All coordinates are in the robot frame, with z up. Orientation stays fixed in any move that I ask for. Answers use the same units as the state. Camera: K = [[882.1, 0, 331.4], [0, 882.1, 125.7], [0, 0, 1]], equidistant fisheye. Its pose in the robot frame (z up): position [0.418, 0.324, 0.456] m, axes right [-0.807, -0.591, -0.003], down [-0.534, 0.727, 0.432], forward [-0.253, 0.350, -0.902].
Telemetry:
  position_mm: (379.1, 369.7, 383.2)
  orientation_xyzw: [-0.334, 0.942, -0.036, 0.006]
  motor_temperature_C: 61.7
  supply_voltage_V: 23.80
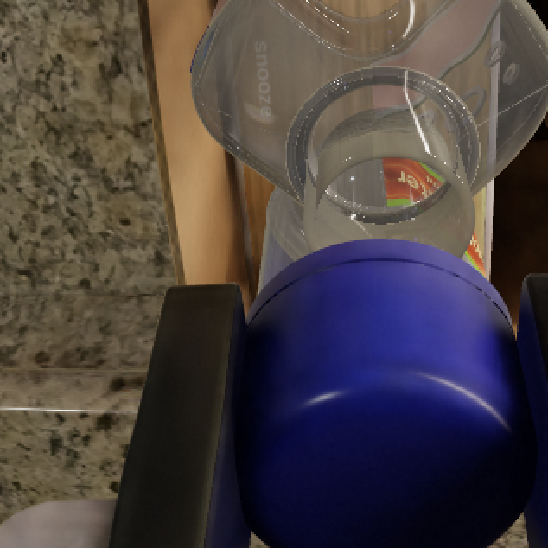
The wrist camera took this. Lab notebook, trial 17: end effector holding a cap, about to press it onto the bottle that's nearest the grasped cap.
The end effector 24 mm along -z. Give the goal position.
(379.1, 369.7, 359.2)
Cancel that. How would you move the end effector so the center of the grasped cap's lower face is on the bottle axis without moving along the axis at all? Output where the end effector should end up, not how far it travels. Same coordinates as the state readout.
(374.4, 370.7, 383.2)
